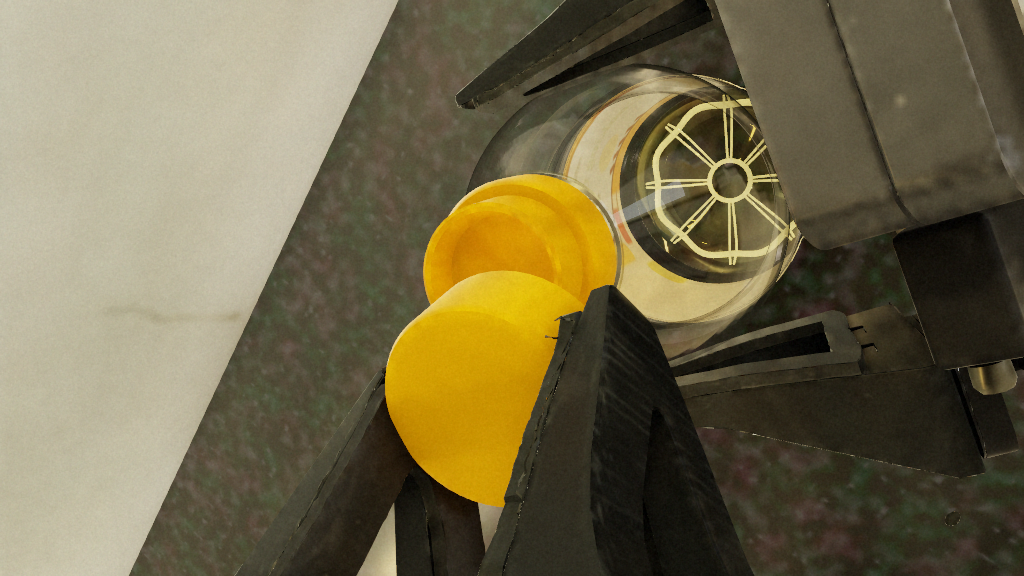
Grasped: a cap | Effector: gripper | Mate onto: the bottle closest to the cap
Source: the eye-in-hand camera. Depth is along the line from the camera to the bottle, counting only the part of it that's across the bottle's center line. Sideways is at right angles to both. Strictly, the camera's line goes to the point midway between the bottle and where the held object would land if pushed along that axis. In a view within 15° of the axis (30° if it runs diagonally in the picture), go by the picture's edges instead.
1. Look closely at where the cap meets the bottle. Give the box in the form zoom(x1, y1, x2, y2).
zoom(300, 46, 830, 576)
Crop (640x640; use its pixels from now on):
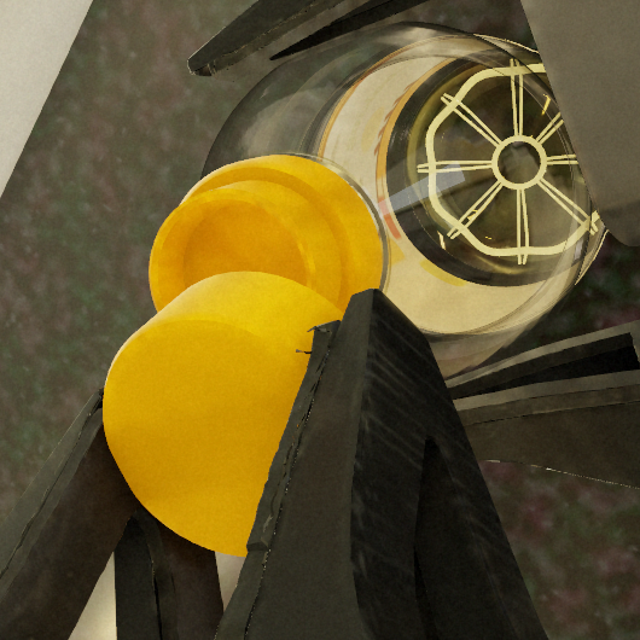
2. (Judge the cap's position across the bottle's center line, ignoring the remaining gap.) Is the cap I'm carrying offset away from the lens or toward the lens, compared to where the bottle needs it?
It's offset toward the lens.
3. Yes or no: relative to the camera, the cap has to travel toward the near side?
No
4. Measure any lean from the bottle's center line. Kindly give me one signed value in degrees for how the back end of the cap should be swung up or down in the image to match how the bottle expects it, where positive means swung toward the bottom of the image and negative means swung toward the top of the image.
-9°
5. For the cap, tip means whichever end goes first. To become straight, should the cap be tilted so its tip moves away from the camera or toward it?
It should be tilted so its tip moves away from the camera.
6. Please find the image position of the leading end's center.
[264, 390]
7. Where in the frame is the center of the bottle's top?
[228, 280]
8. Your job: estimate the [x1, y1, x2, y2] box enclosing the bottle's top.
[147, 188, 314, 369]
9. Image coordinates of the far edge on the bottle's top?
[157, 319]
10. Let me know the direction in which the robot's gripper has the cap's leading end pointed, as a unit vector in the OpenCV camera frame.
[0.39, -0.36, 0.85]
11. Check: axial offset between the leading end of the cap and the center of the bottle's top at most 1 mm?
No
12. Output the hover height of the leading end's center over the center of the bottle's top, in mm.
21.1 mm
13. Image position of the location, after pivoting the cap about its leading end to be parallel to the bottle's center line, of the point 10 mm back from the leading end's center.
[229, 414]
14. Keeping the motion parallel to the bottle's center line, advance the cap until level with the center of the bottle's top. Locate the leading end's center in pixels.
[323, 350]
